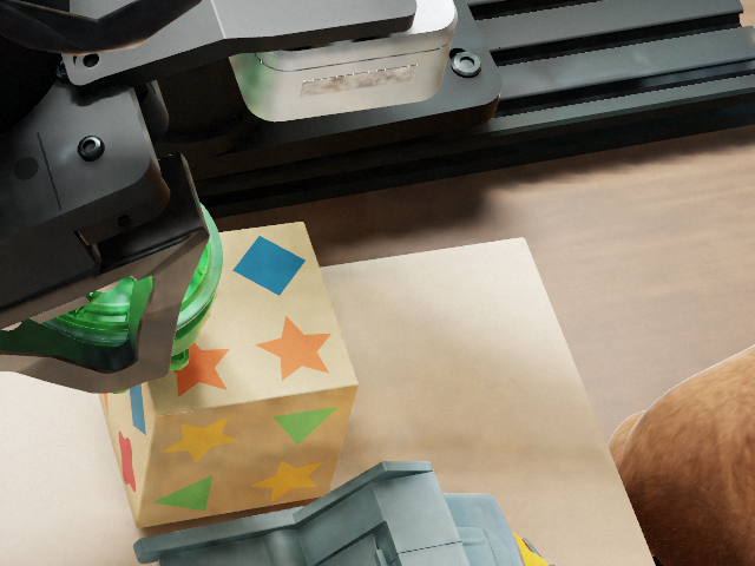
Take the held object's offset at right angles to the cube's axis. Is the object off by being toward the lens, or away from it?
Toward the lens, 14.9 mm.
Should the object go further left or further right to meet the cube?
right
